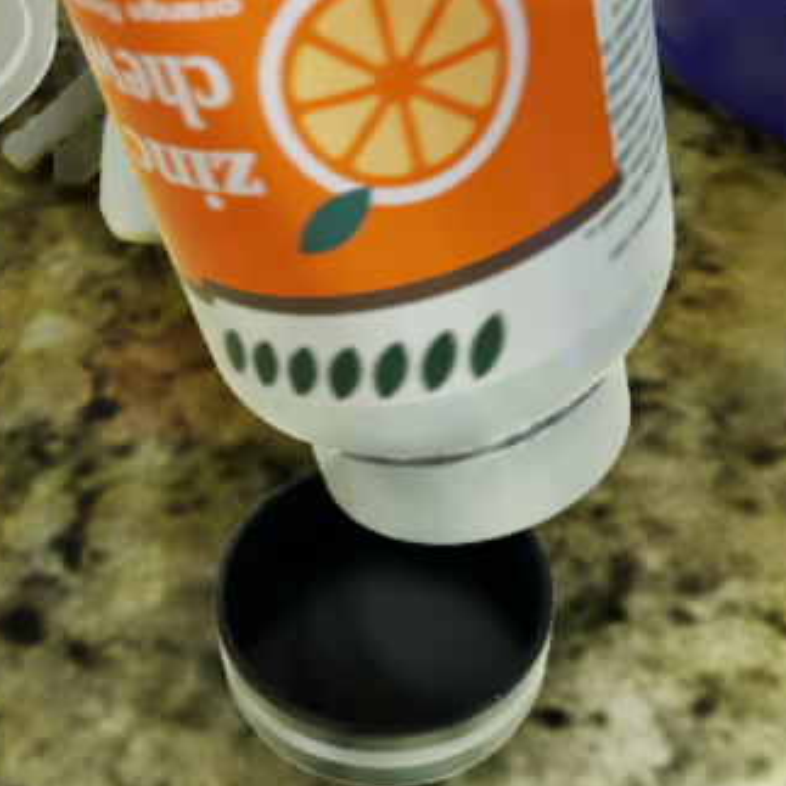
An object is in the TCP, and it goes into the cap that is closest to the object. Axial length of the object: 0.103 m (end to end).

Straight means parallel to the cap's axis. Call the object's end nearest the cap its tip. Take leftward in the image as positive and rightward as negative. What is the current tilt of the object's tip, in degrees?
-13°
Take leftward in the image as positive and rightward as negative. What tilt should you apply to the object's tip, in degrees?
13°
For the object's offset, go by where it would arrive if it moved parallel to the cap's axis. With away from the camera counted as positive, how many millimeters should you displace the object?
-18.5 mm
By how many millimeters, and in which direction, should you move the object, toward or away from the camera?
18.5 mm toward the camera
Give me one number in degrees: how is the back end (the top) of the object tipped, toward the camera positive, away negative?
-7°
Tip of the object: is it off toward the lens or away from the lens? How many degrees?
Toward the lens, 7°
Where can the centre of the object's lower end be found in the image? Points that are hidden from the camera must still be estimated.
[470, 429]
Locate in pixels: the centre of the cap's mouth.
[381, 586]
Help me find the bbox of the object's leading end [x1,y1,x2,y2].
[322, 328, 630, 544]
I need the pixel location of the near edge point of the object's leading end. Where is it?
[467, 542]
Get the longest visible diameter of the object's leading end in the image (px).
314 px
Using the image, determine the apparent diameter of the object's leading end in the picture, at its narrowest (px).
206 px
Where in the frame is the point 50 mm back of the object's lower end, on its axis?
[372, 48]
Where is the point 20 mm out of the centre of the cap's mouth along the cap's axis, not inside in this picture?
[378, 480]
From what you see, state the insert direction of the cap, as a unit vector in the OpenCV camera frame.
[0.12, 0.56, 0.82]
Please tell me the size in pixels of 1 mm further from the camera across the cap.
7.0
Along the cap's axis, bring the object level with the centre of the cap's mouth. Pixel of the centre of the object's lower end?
[468, 464]
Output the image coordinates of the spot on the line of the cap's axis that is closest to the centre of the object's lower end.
[380, 553]
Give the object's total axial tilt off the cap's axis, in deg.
14°
